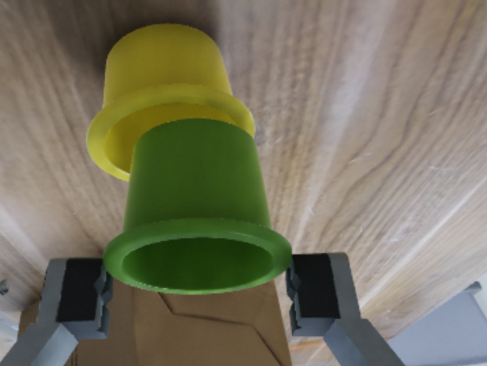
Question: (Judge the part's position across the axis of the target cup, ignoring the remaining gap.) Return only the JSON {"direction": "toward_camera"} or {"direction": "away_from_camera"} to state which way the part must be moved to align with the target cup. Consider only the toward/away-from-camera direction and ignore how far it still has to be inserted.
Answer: {"direction": "away_from_camera"}
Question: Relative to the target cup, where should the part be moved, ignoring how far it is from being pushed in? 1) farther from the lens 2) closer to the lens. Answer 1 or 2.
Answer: 1
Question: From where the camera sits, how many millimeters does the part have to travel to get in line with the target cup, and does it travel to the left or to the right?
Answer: 7 mm, to the left
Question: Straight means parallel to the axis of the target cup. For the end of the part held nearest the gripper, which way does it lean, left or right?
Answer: left
